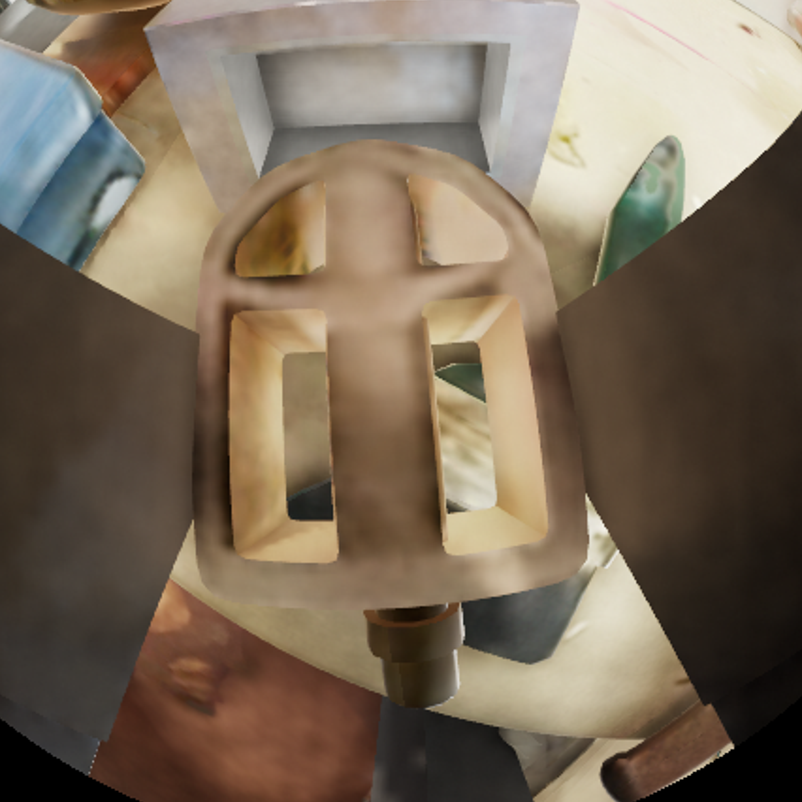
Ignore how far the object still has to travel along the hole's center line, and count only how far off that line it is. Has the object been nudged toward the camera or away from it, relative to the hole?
Away from it
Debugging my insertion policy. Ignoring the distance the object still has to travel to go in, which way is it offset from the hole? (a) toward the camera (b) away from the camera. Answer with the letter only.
b
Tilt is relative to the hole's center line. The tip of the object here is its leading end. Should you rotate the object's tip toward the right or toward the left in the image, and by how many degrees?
Toward the right, 5°
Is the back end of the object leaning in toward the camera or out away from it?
away
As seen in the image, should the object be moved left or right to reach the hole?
Left
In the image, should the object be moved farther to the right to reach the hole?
No
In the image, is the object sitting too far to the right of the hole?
Yes
